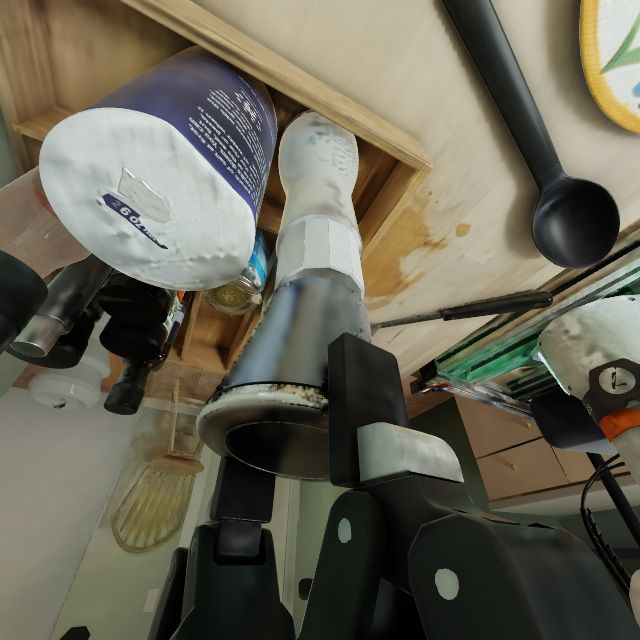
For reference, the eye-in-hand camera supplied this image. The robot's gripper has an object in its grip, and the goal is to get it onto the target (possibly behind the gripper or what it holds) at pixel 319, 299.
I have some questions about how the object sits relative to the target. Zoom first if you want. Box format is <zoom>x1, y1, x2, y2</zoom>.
<zoom>200, 140, 530, 470</zoom>
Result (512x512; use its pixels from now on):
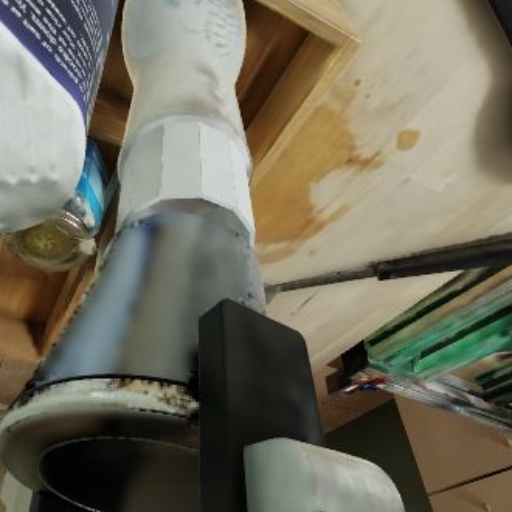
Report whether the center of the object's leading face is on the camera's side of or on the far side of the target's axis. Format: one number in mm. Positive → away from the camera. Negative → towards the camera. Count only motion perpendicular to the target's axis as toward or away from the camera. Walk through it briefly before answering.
Leading end at (181, 275), target at (185, 248)
Gap along the axis ≈ 5.3 mm
Pushed straight on, it lands at (181, 262)
Its miss has a component of 14.5 px away from the camera
Scale that way ≈ 2.27 px/mm
Offset = 14.5 / 2.27 = 6.4 mm
Final answer: 6.4
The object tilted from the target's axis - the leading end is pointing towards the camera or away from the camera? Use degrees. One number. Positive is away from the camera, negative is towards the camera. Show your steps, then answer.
If it were straight, the object would be seen about 49° from end-on
It's seen about 46° from end-on
Its rear end leans 49 - 46 = 3° towards the camera, so its leading end points away from the camera
Final answer: 3
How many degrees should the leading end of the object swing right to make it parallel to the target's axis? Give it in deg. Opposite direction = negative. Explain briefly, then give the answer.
Leading end at (181, 275)
50 mm back along its center line: (156, 433)
If it were straight, that would be at (182, 441)
The difference has a component of 25.6 px left
At about 4.42 px/mm, that's 25.6 / 4.42 = 5.8 mm
Its rear end leans asin(5.8 / 50) = 7° that way, so its leading end points right
Final answer: -7
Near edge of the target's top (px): (185, 192)
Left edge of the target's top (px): (115, 248)
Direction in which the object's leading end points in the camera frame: [0.11, -0.71, 0.69]
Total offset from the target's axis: 6.5 mm
